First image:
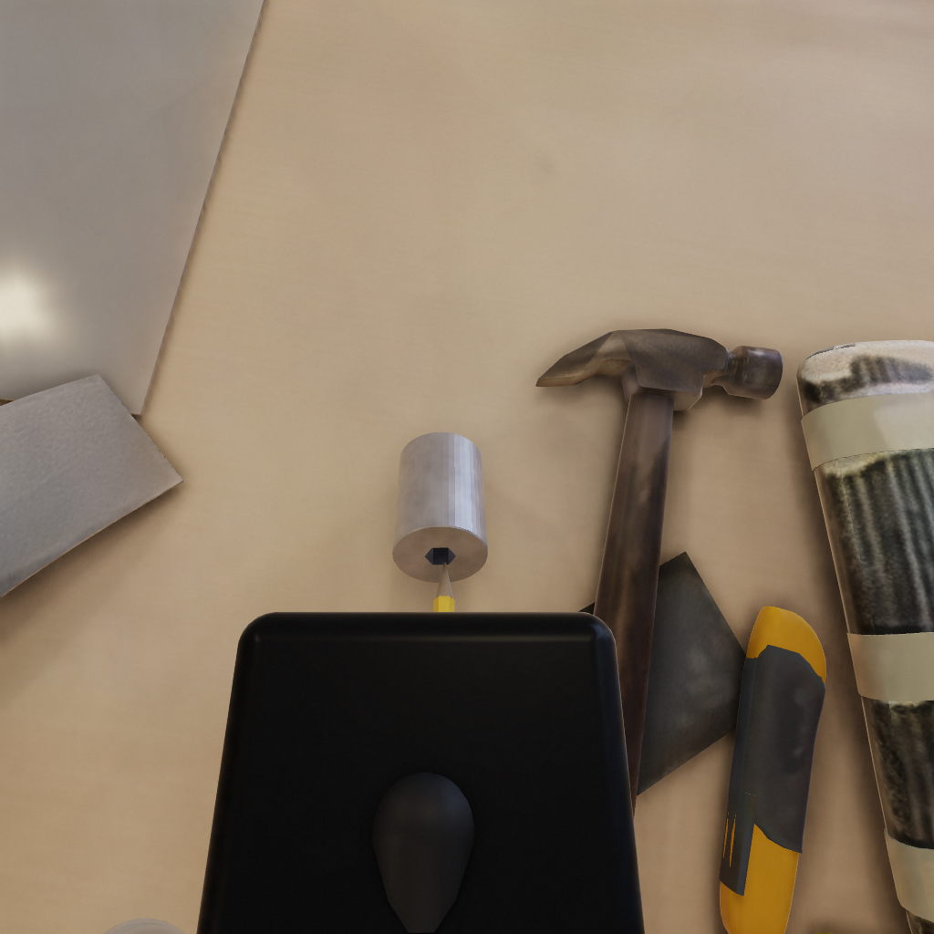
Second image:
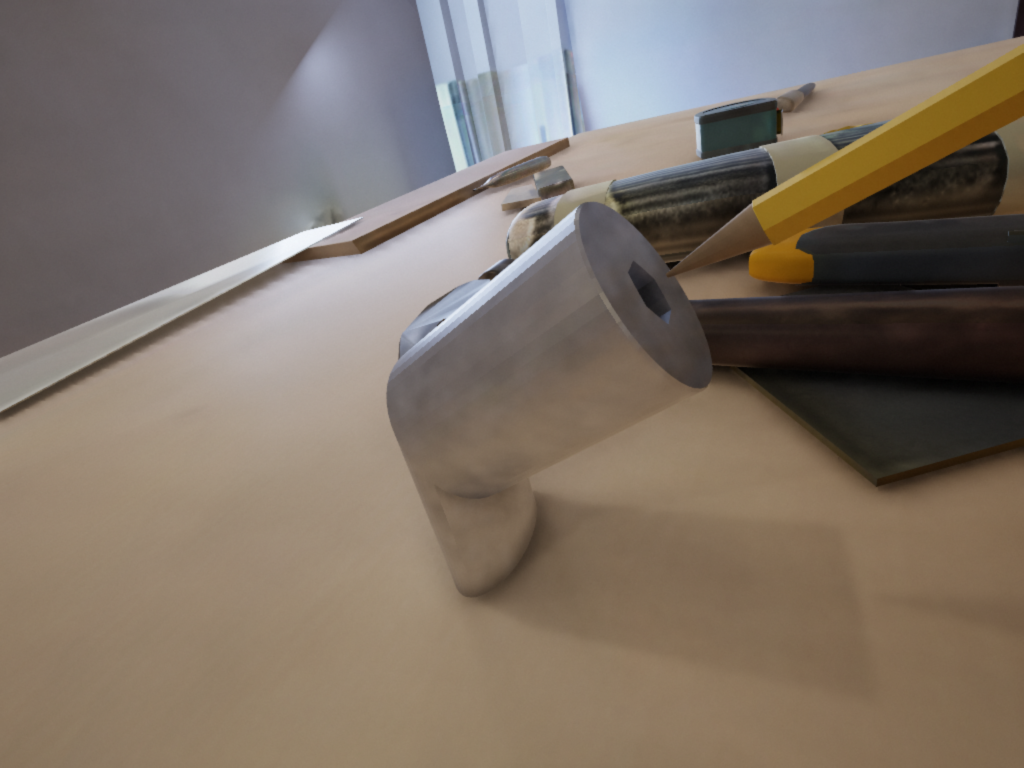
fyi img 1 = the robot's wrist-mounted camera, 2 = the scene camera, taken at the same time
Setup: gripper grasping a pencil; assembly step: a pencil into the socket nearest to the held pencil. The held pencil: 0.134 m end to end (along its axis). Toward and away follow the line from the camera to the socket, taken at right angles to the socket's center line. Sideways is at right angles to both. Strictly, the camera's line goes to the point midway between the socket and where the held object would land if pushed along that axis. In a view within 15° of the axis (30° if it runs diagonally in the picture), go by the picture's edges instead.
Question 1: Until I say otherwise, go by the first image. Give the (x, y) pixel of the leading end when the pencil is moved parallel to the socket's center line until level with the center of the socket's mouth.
(444, 555)
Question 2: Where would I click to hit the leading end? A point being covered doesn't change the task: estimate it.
(444, 562)
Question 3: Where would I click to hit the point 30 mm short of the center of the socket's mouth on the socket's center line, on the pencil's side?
(439, 624)
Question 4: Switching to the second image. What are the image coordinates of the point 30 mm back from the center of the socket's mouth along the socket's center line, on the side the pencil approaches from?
(833, 171)
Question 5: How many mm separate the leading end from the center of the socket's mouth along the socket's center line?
3.4 mm
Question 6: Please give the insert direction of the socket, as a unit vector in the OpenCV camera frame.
[-0.69, 0.45, 0.57]
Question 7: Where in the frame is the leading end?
(667, 275)
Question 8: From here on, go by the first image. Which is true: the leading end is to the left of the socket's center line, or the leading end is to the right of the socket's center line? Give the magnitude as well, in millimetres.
1.7 mm right
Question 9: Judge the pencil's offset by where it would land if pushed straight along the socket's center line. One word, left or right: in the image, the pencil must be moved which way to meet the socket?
left
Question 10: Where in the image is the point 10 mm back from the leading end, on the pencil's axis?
(444, 585)
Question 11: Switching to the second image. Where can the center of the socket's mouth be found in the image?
(650, 291)
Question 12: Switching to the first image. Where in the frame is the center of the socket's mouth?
(440, 556)
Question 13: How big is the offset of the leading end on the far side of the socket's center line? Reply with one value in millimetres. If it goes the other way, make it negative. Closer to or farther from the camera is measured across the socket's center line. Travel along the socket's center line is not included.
-0.4
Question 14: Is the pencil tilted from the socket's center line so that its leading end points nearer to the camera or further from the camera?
Nearer
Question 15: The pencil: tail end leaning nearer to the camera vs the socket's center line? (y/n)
No
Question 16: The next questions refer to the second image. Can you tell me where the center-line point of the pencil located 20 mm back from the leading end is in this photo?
(789, 208)
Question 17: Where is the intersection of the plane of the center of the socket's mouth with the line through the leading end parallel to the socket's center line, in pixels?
(650, 286)
